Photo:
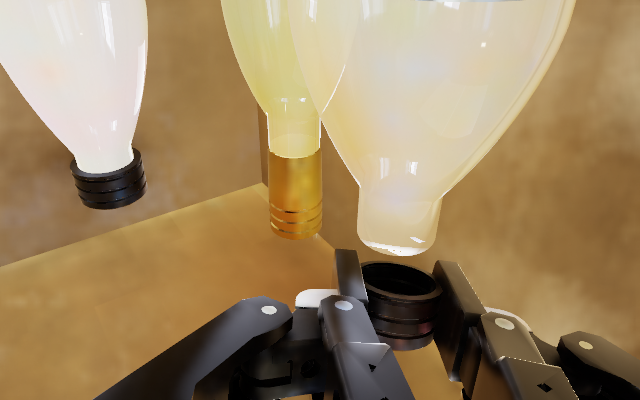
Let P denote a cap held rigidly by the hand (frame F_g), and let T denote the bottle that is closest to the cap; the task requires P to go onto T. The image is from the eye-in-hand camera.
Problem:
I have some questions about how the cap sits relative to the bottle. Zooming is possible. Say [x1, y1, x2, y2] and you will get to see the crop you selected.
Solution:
[310, 170, 490, 350]
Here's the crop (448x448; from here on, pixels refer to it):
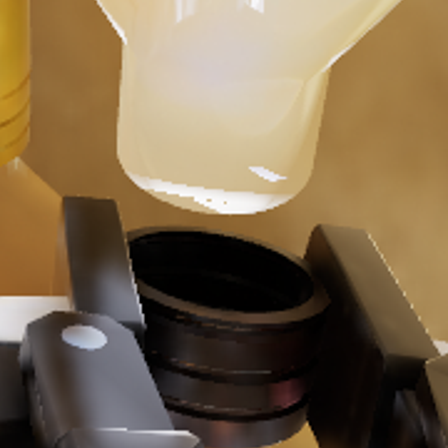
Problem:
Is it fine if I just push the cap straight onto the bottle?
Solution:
Not yet. Swing the cap's rear end 2° right and 20° to the far side, pivoting on its leading end. Move the cap 2.3 mm left and 7.0 mm to the far side. Then guide it straight on.
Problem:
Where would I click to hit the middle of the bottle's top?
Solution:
(213, 151)
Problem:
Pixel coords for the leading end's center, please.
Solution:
(217, 268)
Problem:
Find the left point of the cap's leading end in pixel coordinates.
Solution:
(105, 247)
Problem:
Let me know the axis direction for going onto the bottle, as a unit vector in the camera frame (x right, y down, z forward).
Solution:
[0.01, -0.83, -0.55]
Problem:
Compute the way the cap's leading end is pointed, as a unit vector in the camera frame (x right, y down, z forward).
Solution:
[0.12, -0.96, -0.26]
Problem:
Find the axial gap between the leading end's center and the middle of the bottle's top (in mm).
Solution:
13.6
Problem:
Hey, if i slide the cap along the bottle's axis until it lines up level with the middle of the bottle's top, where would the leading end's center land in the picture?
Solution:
(228, 187)
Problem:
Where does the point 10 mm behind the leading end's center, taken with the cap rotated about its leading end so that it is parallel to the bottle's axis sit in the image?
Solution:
(210, 323)
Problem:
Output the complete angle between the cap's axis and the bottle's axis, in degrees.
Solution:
20
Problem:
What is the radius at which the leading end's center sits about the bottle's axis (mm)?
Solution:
7.4
